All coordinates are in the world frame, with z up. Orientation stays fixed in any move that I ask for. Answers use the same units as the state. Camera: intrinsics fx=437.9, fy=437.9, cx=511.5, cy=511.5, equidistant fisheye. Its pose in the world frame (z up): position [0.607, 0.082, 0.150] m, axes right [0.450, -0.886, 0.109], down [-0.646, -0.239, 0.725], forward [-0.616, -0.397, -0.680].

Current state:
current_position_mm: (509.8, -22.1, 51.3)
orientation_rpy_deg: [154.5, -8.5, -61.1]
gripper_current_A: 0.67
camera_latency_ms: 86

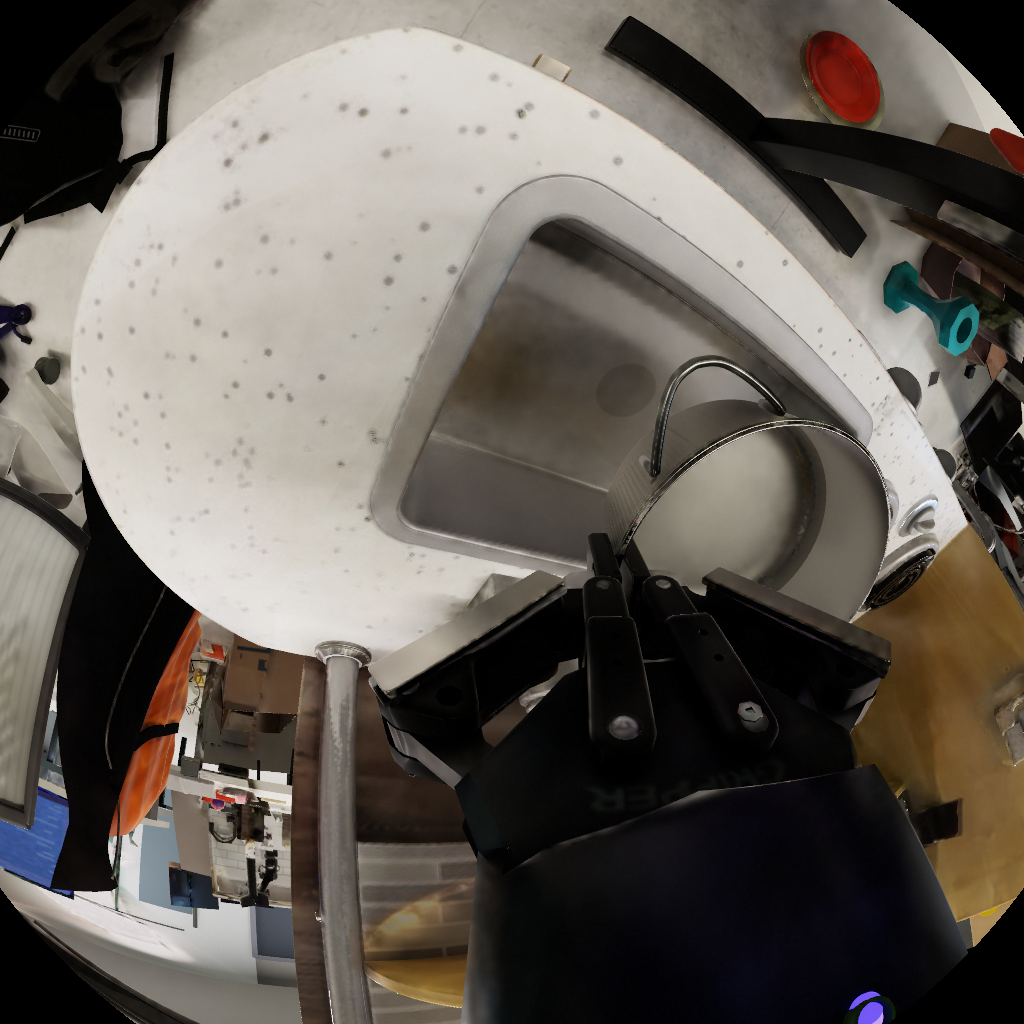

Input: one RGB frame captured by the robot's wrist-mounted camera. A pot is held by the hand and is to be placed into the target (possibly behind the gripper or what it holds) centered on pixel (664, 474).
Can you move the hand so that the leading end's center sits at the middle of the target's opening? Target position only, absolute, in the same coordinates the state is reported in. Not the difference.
(507.4, 2.6, 31.5)

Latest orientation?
[154.5, -8.5, -61.1]
